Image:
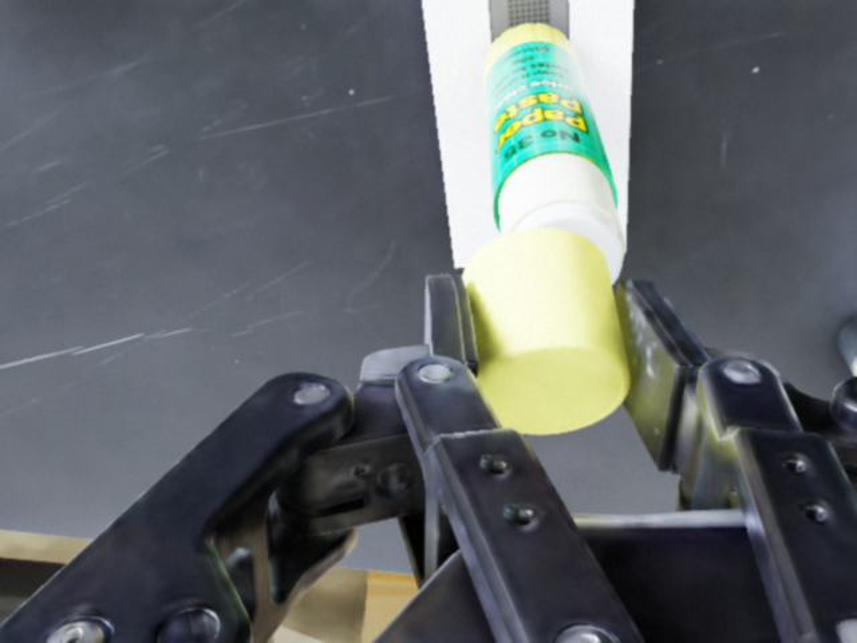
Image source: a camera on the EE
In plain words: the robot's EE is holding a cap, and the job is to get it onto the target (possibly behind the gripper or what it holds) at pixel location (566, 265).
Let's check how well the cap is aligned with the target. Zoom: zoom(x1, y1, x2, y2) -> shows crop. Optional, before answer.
zoom(400, 100, 730, 430)
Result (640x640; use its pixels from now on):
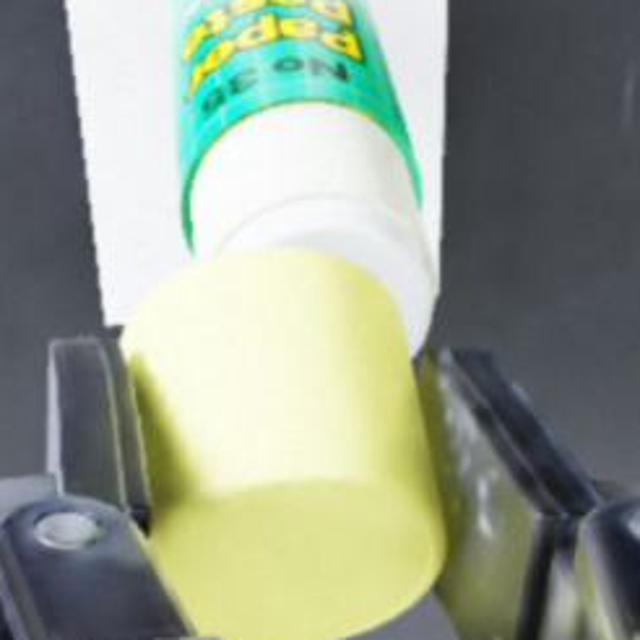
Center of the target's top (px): (321, 319)
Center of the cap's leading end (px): (260, 347)
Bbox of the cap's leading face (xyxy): [119, 245, 402, 437]
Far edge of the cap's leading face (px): (276, 435)
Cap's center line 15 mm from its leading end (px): (275, 456)
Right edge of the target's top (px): (434, 301)
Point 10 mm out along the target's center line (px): (331, 372)
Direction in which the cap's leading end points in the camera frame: [-0.02, -0.77, 0.64]
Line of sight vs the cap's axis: 48°
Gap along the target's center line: 8 mm
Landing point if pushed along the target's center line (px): (254, 305)
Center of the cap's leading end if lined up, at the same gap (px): (329, 362)
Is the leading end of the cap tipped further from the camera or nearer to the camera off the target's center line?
Nearer
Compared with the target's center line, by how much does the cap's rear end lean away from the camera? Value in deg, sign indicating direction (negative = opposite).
12
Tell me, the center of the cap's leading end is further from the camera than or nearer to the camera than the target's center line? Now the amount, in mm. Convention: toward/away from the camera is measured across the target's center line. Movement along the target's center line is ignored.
3 mm nearer
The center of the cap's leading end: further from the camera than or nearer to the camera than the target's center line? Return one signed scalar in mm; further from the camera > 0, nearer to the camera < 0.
-3
